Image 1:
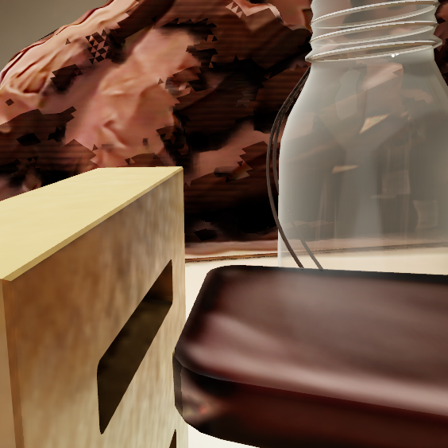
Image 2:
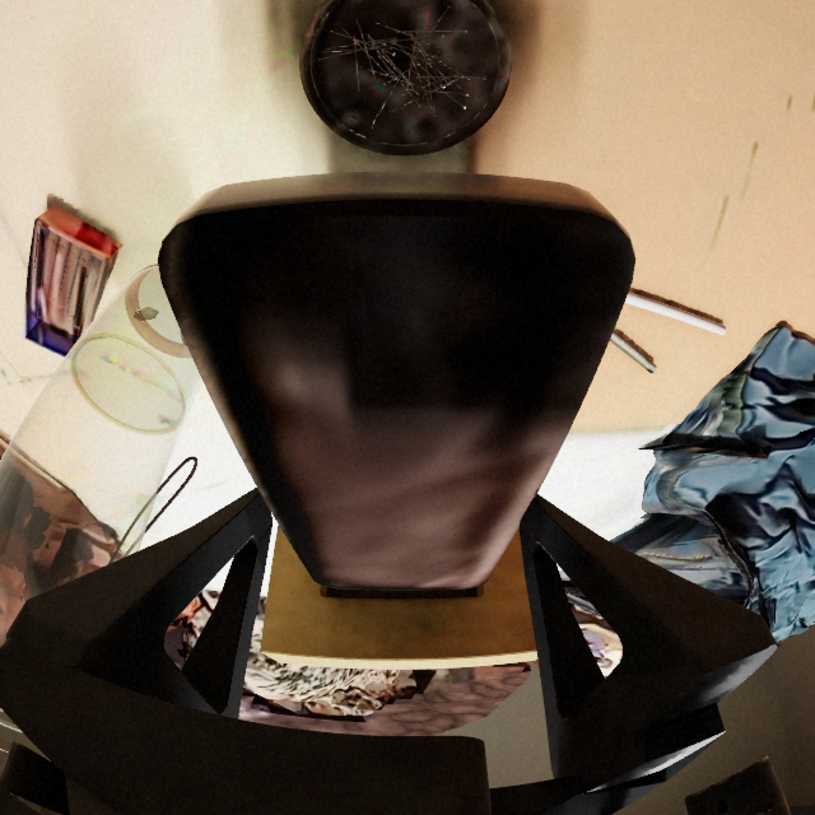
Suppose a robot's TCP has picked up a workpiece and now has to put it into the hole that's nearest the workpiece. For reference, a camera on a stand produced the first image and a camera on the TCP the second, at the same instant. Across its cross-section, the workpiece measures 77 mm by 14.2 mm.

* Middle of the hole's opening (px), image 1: [145, 325]
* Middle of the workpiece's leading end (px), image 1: [192, 325]
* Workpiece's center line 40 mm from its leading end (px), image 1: [363, 343]
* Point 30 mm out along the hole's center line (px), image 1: [256, 341]
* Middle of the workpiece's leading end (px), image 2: [400, 577]
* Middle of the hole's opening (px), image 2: [401, 582]
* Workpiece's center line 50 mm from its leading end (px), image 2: [399, 535]
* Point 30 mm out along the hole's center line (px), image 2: [401, 560]
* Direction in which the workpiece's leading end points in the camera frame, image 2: [-0.01, 0.66, 0.75]
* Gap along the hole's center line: 13.6 mm
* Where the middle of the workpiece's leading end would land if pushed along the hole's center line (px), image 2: [400, 585]
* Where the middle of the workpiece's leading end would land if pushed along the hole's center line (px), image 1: [145, 318]
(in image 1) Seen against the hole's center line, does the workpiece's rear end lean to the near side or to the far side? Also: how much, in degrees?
Near side, 1 degree
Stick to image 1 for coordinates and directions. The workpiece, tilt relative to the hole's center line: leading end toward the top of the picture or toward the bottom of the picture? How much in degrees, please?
Down, 2 degrees
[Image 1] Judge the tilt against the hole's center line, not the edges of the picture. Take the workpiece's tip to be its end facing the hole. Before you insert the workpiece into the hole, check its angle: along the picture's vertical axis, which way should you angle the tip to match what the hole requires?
Up
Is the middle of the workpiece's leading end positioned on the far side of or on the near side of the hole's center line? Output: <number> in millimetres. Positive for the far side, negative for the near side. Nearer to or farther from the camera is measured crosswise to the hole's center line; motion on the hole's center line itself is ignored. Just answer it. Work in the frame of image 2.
-2.0
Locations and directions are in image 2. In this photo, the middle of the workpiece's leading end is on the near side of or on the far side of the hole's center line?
Near side
